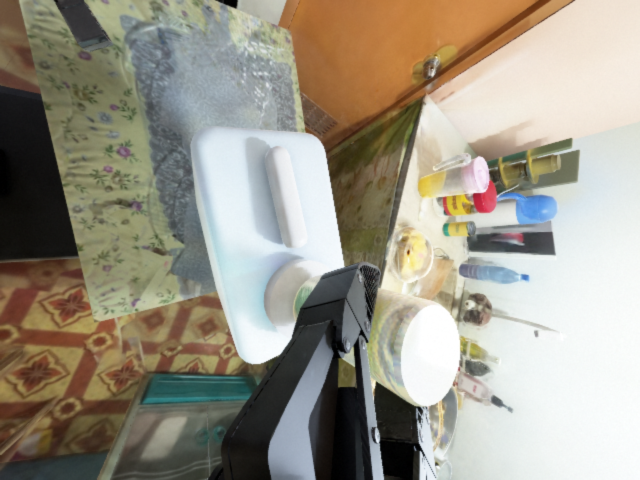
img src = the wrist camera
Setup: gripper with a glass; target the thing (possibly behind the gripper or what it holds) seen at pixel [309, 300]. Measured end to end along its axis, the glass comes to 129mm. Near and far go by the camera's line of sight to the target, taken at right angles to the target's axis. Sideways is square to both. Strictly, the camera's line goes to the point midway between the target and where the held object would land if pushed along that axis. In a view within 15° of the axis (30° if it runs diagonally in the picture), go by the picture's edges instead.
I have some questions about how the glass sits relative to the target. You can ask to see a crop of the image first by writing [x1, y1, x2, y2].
[230, 200, 470, 440]
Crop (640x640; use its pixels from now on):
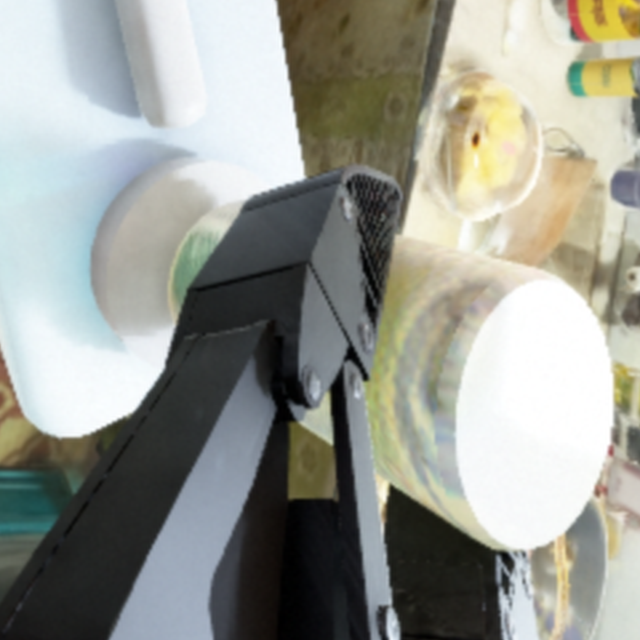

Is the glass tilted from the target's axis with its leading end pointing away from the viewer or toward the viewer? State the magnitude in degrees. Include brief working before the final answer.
If it were straight, the glass would be seen about 35° from end-on
It's seen about 31° from end-on
Its rear end leans 35 - 31 = 4° toward the viewer, so its leading end points away from the viewer
So: 4 degrees away

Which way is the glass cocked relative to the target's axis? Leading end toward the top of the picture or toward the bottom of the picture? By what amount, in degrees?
2 degrees down

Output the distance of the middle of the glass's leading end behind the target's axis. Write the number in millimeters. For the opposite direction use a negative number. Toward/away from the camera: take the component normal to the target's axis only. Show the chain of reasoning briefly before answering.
Leading end at [244, 281], target at [211, 267]
Gap along the axis ≈ 25.7 mm
Pushed straight on, it lands at [215, 266]
Its miss has a component of 3.9 px away from the viewer
Scale that way ≈ 1.87 px/mm
Offset = 3.9 / 1.87 = 2.1 mm
So: 2.1
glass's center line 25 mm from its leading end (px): [276, 295]
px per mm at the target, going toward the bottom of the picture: 2.3
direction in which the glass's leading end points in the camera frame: [-0.47, 0.08, 0.88]
